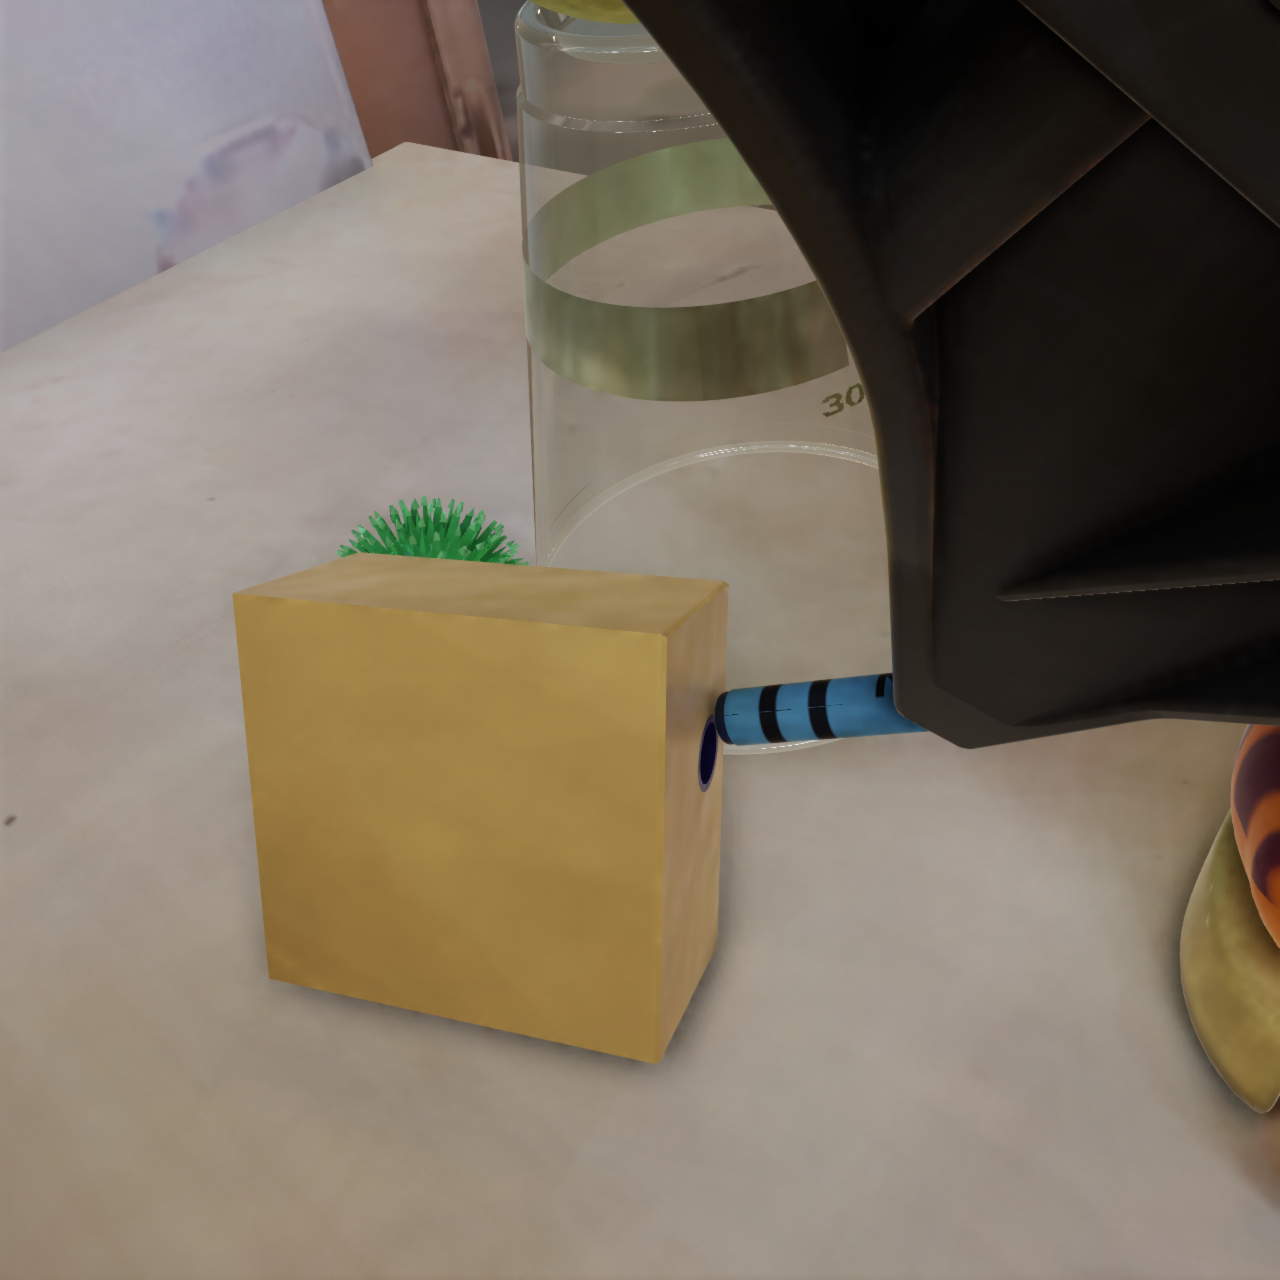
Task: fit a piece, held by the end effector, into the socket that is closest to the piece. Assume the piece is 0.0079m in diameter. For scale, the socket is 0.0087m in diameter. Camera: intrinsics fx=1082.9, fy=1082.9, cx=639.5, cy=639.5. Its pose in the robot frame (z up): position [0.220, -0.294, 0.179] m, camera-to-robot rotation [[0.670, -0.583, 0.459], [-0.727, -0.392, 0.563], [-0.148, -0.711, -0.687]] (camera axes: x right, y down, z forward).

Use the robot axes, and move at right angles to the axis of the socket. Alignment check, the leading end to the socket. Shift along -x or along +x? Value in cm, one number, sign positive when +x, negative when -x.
-0.4
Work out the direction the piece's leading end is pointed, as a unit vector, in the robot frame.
[-0.42, 0.86, -0.30]
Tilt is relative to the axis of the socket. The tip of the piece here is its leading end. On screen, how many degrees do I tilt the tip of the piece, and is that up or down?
10°, up
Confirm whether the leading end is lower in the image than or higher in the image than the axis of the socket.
Higher
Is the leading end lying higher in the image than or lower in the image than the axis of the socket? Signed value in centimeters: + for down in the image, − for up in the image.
-0.5
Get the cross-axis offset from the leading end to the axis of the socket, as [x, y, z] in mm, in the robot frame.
[-4.2, -2.1, -2.3]
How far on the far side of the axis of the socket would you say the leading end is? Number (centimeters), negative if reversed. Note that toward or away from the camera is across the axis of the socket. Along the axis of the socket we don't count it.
0.1
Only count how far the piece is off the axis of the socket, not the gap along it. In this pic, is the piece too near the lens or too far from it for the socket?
Too far
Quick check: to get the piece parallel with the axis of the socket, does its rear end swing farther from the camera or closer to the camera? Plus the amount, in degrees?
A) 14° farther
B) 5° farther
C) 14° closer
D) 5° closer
A
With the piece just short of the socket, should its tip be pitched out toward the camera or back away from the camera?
Out toward the camera
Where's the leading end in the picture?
[724, 718]
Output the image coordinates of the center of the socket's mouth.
[708, 753]
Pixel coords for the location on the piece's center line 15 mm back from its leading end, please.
[826, 709]
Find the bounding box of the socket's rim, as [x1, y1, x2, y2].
[700, 721, 716, 784]
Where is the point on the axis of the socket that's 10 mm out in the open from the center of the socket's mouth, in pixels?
[779, 762]
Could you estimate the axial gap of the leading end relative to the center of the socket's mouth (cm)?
0.1
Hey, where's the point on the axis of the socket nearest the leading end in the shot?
[718, 754]
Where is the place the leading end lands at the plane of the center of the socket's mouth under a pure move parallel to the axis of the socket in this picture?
[714, 717]
